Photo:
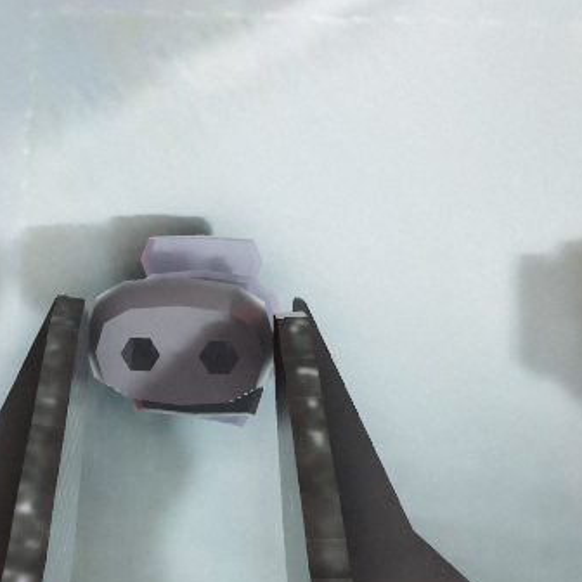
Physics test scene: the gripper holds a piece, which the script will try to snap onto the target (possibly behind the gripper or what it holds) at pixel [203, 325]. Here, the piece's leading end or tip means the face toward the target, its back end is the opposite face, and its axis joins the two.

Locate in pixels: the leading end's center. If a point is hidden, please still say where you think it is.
x=179, y=324

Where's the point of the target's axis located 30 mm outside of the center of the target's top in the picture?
x=210, y=334

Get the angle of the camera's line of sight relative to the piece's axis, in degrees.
28

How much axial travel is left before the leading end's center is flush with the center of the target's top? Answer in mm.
Hard to tell from nearly end-on: roughly 0 to 11 mm. A look from the side would settle it.

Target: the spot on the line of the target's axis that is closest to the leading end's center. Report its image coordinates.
x=204, y=326

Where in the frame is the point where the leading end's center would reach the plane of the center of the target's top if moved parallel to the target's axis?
x=180, y=322

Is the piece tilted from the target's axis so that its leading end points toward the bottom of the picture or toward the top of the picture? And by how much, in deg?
27° up

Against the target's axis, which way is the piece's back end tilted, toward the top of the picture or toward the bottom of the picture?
Down

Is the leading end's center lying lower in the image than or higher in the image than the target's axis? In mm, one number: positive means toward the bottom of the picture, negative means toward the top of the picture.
0

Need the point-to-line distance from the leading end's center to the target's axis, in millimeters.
3
